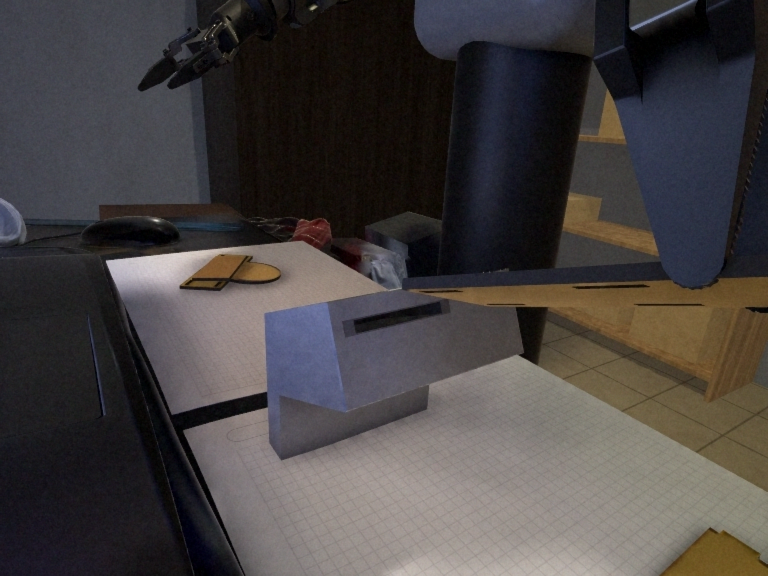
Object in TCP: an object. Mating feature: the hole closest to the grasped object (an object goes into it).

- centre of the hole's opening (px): [400, 316]
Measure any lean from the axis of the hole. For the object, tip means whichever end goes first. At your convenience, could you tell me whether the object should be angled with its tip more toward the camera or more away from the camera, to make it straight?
Away
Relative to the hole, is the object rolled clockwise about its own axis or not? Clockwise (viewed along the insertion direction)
yes
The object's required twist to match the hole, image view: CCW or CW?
CCW
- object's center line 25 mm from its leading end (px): [525, 291]
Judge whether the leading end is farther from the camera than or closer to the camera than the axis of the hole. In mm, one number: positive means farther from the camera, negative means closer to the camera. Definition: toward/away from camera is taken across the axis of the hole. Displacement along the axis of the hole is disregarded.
-6.6
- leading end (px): [448, 293]
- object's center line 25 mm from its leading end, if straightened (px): [516, 283]
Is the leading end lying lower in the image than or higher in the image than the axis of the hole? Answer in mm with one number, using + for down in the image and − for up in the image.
-5.4
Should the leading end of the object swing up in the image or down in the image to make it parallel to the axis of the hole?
down
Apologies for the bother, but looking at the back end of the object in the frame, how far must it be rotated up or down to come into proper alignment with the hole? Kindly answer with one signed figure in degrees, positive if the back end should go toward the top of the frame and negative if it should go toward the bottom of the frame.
+5°
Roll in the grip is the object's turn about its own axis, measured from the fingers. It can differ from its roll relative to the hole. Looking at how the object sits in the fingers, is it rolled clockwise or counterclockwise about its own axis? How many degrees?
1 deg clockwise
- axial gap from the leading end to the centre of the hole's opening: 34.9 mm
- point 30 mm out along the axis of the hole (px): [457, 311]
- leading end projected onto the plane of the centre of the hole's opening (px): [382, 302]
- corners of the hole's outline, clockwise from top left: [353, 320], [439, 301], [442, 313], [355, 333]
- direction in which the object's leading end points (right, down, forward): [-0.62, 0.03, 0.78]
